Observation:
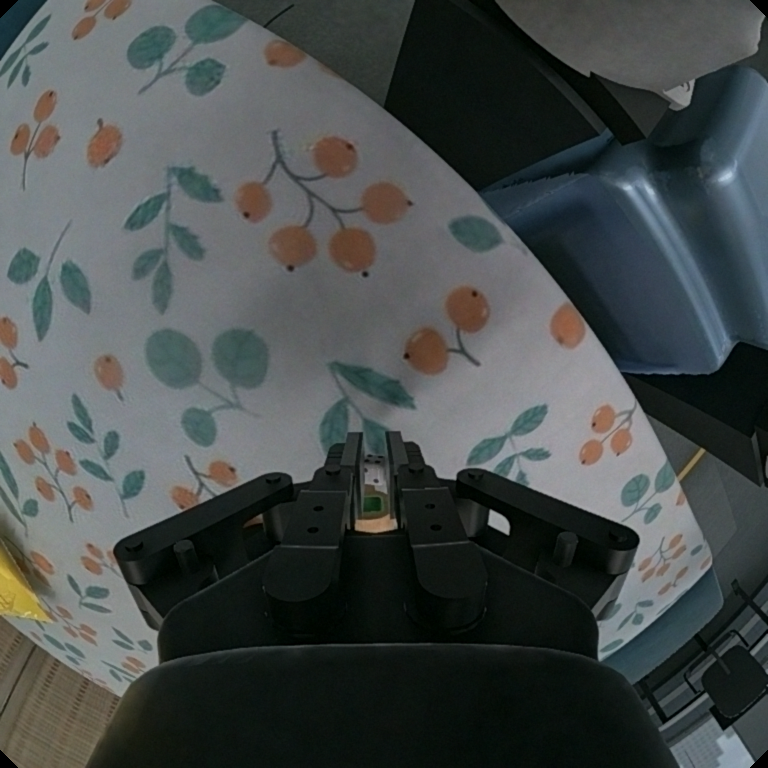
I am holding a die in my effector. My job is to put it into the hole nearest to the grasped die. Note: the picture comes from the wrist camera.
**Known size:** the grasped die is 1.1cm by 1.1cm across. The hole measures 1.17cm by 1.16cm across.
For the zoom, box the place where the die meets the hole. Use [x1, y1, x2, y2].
[330, 440, 440, 550]
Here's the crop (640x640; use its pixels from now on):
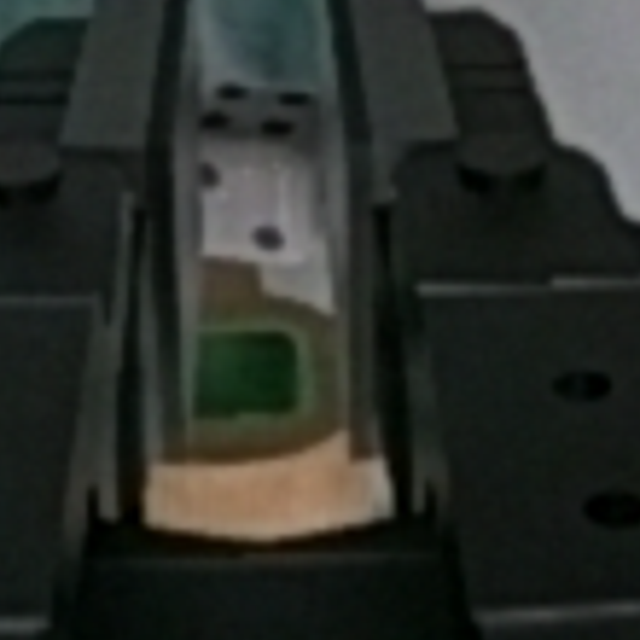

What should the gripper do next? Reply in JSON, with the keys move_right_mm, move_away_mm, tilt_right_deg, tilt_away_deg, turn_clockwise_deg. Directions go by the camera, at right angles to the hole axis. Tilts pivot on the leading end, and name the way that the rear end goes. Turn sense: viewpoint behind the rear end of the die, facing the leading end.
{"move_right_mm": -2.7, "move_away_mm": 2.2, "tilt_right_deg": 0, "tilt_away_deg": -2, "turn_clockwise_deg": -20}

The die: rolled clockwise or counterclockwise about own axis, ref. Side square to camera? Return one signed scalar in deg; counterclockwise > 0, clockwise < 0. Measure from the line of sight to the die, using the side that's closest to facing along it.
-17

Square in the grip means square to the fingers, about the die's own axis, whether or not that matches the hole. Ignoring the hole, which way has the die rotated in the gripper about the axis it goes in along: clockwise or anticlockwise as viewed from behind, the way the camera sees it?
clockwise

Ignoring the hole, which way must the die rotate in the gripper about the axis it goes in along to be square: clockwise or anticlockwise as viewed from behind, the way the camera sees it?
anticlockwise

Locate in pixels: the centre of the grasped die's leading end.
(258, 232)

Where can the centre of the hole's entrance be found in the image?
(228, 373)

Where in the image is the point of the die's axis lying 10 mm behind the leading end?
(255, 120)

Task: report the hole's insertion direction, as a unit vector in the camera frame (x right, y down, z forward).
[0.01, 0.95, 0.31]

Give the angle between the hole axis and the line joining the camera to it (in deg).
53 deg

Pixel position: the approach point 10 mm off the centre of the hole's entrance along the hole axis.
(225, 273)

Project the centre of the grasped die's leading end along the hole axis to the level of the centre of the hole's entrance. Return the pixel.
(262, 388)

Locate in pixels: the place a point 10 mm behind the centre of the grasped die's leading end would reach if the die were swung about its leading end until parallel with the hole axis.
(256, 122)
